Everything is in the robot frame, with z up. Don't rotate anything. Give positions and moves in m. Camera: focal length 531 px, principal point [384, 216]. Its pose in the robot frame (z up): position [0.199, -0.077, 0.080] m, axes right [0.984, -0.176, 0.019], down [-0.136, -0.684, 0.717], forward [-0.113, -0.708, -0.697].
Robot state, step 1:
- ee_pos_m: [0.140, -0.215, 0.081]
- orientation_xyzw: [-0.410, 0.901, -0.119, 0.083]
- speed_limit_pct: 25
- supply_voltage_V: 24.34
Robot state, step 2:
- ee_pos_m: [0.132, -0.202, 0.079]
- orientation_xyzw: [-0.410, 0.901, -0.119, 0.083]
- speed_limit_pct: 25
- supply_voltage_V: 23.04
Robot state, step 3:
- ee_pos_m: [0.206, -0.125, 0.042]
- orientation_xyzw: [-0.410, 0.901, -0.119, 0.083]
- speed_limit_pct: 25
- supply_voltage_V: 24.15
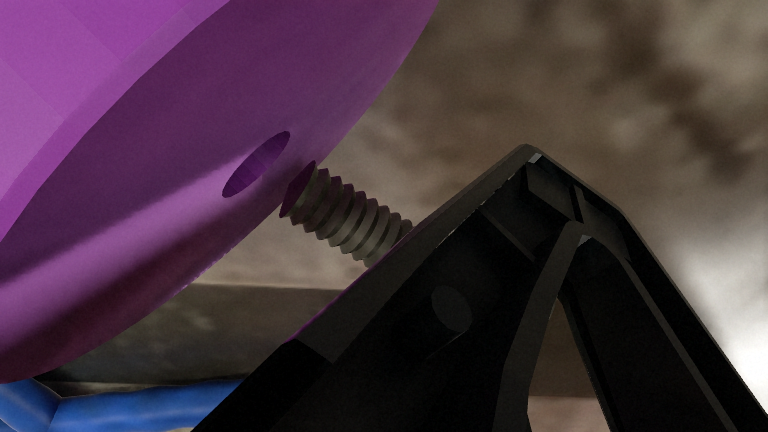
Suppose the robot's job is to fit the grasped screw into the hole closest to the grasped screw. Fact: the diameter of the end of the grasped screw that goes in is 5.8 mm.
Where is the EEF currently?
[0.206, -0.125, 0.042]
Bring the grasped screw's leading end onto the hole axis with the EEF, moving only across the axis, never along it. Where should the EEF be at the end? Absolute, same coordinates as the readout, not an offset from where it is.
[0.207, -0.120, 0.047]
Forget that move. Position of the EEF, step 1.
[0.140, -0.215, 0.081]
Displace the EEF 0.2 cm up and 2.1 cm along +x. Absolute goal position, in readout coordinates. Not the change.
[0.227, -0.125, 0.044]
